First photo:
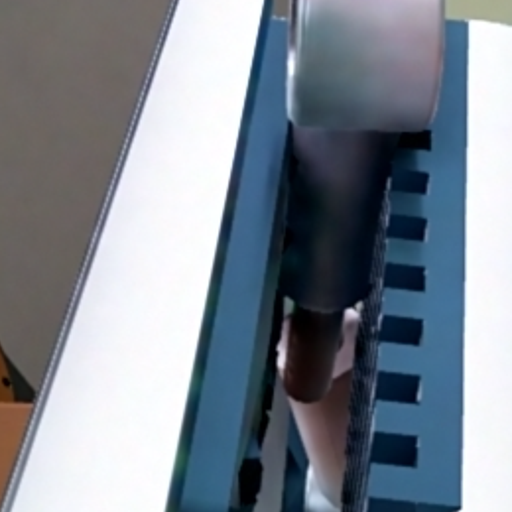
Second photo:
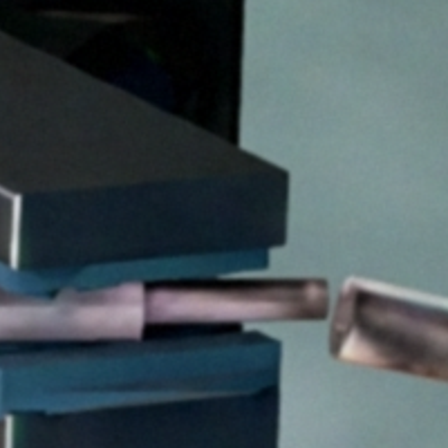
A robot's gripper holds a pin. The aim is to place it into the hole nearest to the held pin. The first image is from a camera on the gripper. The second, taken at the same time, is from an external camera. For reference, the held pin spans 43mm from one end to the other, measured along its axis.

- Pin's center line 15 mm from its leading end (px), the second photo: (134, 301)
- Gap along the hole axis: 0.6 mm
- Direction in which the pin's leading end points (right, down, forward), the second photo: [1.00, -0.01, 0.08]
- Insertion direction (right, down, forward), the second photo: [0.97, 0.17, 0.14]

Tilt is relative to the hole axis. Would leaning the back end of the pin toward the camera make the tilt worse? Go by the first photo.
Yes
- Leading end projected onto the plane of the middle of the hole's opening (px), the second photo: (337, 300)
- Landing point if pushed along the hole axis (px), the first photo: (307, 388)
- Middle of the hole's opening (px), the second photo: (344, 317)
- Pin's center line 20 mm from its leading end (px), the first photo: (332, 218)
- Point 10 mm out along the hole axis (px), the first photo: (302, 259)
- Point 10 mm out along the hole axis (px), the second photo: (217, 294)
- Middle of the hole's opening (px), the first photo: (319, 341)

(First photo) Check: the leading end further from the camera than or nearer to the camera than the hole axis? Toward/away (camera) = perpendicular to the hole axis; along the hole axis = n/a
Nearer

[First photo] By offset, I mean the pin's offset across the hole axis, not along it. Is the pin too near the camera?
Yes
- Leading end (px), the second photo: (329, 299)
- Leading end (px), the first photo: (306, 384)
